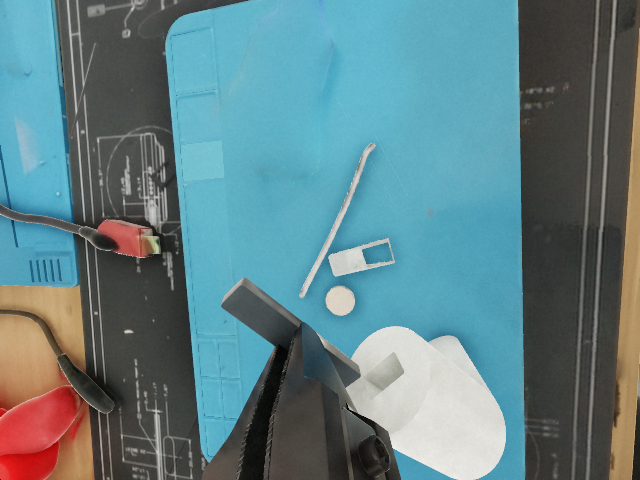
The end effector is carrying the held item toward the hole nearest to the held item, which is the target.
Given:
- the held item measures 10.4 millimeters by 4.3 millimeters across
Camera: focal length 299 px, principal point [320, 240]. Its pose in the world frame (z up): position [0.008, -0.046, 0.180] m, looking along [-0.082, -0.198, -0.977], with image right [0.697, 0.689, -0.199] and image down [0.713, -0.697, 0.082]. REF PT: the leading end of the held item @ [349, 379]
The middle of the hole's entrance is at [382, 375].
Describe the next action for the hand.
Swing the held item's tail end 4° toward the bottom of the picture and 3° toward the viewer, pivoting on its leading end. Turn it 4° anticlockwise, as seen from its tail end. Move the held item 6.6 mm toward the top of the picture and 4.7 mm toward the viewer. Then push it straight in.

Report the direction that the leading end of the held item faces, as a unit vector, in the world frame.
[0.91, -0.04, -0.41]

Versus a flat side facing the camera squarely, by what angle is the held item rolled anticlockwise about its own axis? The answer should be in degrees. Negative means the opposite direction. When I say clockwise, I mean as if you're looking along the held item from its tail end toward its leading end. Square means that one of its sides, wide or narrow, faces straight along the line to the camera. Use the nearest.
-34

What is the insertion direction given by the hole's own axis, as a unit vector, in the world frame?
[0.88, 0.00, -0.48]

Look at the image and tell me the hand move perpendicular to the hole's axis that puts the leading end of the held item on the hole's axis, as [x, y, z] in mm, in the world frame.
[0.3, 8.1, 0.5]

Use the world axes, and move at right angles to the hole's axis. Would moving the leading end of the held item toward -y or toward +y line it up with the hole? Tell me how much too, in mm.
+y, 8.1 mm
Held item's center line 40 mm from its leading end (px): [257, 310]
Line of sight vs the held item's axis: 51°
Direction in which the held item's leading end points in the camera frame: [0.69, 0.64, 0.33]
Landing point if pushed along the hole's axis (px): [364, 388]
